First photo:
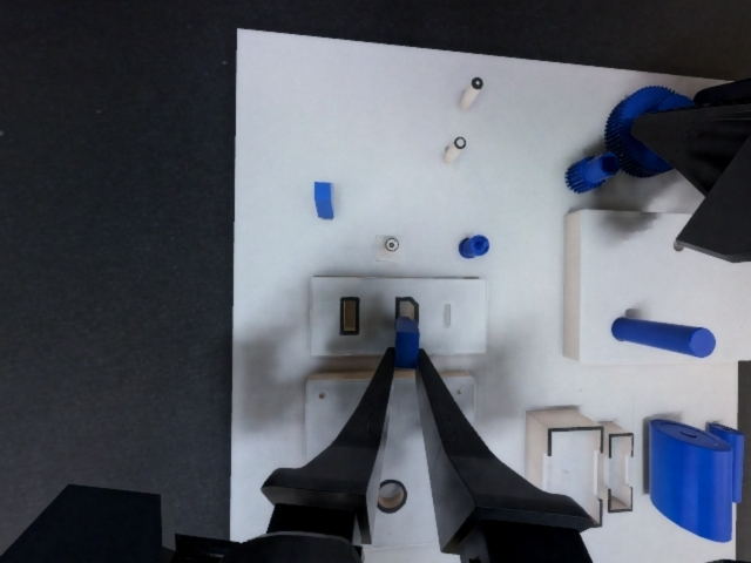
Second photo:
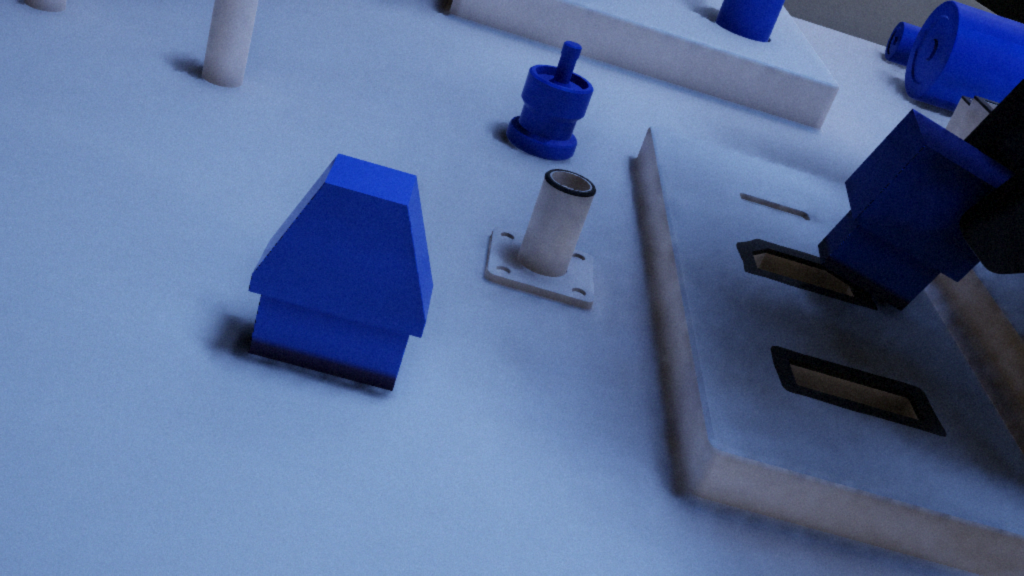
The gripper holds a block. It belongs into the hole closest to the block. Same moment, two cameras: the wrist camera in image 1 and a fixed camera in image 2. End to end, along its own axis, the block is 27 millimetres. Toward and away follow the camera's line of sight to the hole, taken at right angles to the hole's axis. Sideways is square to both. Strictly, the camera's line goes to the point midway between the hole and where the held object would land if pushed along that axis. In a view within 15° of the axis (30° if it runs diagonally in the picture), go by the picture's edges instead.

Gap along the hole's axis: 3.0 mm
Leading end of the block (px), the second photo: [858, 274]
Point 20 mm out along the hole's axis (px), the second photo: [853, 166]
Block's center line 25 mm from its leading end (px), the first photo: [406, 349]
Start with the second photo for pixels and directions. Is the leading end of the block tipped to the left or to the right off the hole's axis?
Left
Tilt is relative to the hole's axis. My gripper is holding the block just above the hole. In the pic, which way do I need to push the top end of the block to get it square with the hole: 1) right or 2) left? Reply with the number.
2
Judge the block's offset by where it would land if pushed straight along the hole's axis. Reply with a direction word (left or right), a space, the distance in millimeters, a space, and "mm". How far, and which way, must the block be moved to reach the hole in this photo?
left 8.5 mm
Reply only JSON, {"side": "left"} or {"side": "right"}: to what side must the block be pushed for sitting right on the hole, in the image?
{"side": "left"}
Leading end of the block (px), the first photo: [404, 328]
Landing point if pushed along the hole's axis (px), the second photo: [850, 289]
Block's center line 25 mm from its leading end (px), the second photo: [964, 166]
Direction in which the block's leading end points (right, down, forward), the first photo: [0.08, -0.23, 0.97]
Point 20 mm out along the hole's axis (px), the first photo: [415, 320]
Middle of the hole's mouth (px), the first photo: [407, 315]
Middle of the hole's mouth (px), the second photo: [803, 270]
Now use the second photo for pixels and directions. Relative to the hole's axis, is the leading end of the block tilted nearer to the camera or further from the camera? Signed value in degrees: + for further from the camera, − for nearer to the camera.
4
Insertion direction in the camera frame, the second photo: [-0.29, 0.84, 0.46]
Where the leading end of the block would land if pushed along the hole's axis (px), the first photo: [403, 327]
